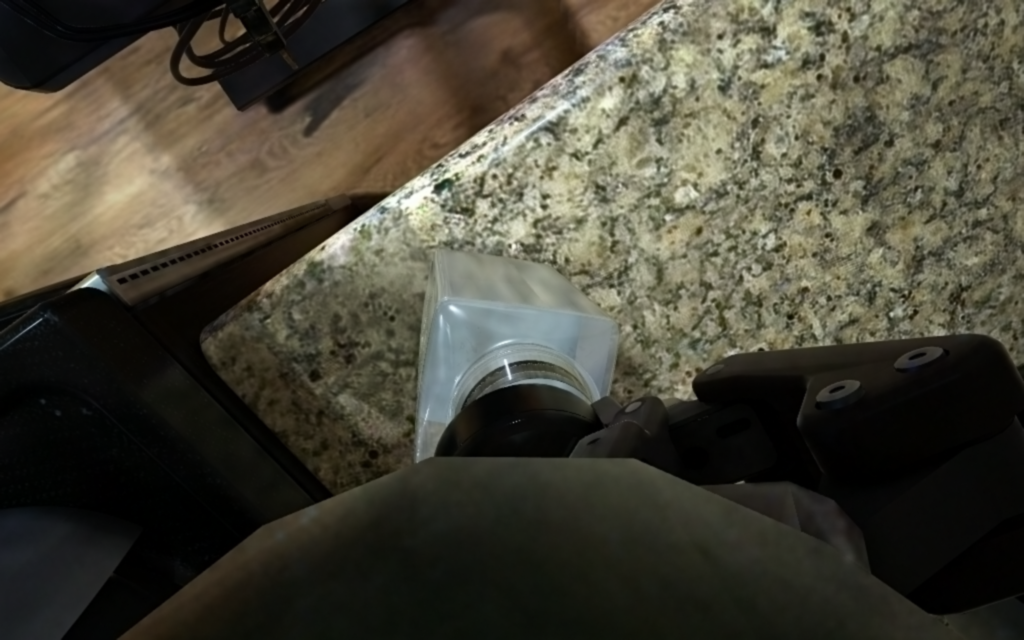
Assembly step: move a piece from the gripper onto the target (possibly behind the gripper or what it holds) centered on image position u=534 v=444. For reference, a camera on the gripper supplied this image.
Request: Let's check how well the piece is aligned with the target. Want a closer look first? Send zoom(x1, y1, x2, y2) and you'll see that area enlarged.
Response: zoom(350, 260, 700, 610)
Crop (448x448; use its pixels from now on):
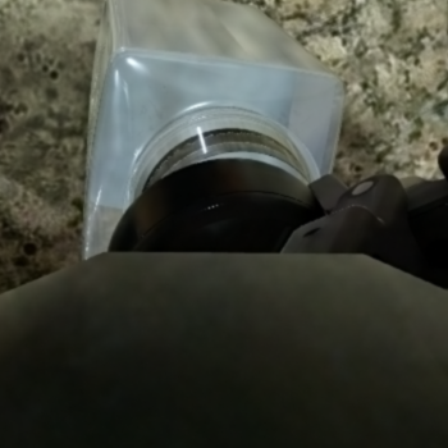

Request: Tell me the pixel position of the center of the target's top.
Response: (235, 235)

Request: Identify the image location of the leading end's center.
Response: (221, 260)

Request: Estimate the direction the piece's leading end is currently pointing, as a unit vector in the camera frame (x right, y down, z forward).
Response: [-0.18, -0.33, 0.93]

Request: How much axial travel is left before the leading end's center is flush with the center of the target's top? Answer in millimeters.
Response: 10.7 mm

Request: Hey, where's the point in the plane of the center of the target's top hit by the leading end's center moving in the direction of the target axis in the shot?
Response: (214, 238)

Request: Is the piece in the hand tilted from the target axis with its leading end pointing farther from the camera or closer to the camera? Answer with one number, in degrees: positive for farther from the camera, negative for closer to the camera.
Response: -4

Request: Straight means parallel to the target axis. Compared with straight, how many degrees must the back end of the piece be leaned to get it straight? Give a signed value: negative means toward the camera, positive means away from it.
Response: -4°
